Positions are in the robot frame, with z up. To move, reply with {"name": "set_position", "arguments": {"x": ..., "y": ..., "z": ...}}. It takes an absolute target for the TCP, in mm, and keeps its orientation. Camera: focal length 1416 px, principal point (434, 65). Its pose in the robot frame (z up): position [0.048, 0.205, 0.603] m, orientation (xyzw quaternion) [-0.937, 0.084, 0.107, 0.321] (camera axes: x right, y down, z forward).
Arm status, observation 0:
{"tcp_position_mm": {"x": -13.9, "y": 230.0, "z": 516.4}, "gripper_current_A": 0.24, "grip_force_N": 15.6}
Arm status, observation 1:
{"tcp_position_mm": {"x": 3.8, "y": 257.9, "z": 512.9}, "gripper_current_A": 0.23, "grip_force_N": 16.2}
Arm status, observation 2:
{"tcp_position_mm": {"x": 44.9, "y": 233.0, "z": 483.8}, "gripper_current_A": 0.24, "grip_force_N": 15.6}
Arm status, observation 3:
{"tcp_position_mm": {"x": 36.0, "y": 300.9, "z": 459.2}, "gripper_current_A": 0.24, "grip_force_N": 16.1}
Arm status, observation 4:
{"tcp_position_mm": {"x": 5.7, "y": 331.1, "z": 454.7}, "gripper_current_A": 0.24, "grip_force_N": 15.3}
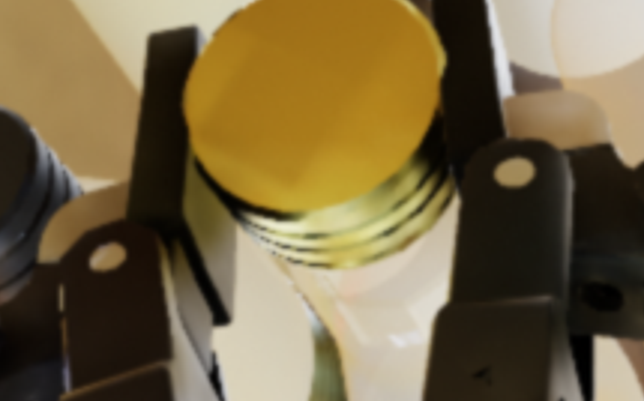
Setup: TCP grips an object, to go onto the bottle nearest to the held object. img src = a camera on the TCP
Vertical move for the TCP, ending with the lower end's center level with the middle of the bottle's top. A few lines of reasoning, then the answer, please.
Now at {"x": 5.7, "y": 331.1, "z": 454.7}
Move by {"x": 0.0, "y": 0.0, "z": -22.6}
x: 5.7 + 0.0 = 5.7
y: 331.1 + 0.0 = 331.1
z: 454.7 - 22.6 = 432.1
=> {"name": "set_position", "arguments": {"x": 5.7, "y": 331.1, "z": 432.1}}

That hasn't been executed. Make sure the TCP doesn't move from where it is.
{"name": "set_position", "arguments": {"x": 5.7, "y": 331.1, "z": 454.7}}

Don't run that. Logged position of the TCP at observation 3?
{"x": 36.0, "y": 300.9, "z": 459.2}
